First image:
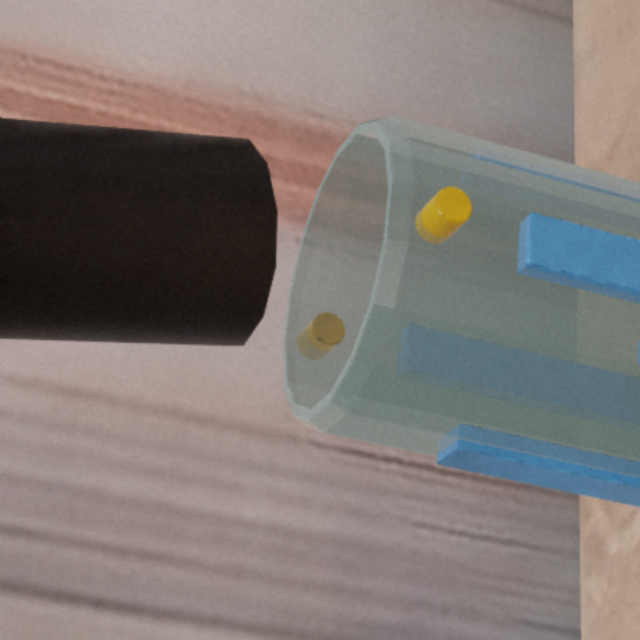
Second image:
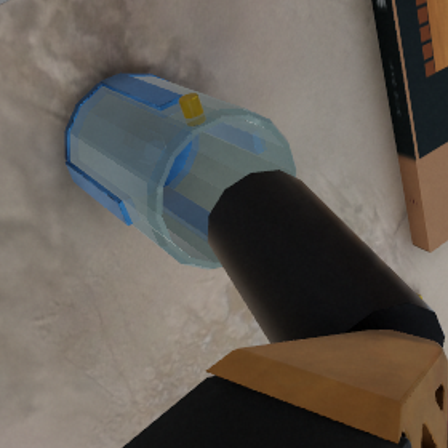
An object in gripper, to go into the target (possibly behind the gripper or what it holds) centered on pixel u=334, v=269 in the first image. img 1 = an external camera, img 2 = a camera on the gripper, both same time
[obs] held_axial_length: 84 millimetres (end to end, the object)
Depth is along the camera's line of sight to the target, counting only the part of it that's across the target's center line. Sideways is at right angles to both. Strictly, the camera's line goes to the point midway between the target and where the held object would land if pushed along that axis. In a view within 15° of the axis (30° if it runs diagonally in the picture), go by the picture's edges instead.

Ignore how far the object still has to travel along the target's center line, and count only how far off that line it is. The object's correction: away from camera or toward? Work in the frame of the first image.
Away from the camera.
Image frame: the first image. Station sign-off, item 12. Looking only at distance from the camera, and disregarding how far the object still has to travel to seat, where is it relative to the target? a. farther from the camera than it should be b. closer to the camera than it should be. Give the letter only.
b
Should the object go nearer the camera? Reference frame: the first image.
No
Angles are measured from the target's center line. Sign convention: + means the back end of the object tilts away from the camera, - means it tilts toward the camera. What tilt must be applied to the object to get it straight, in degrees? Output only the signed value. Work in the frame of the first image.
+8.9
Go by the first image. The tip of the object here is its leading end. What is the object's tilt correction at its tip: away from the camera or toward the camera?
The tip needs 8.9° toward the camera.
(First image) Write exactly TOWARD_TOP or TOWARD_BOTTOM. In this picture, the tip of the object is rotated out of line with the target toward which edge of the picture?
TOWARD_TOP
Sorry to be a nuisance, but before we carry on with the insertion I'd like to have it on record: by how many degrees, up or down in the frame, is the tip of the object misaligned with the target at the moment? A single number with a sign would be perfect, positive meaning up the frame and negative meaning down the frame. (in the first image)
+9.7°
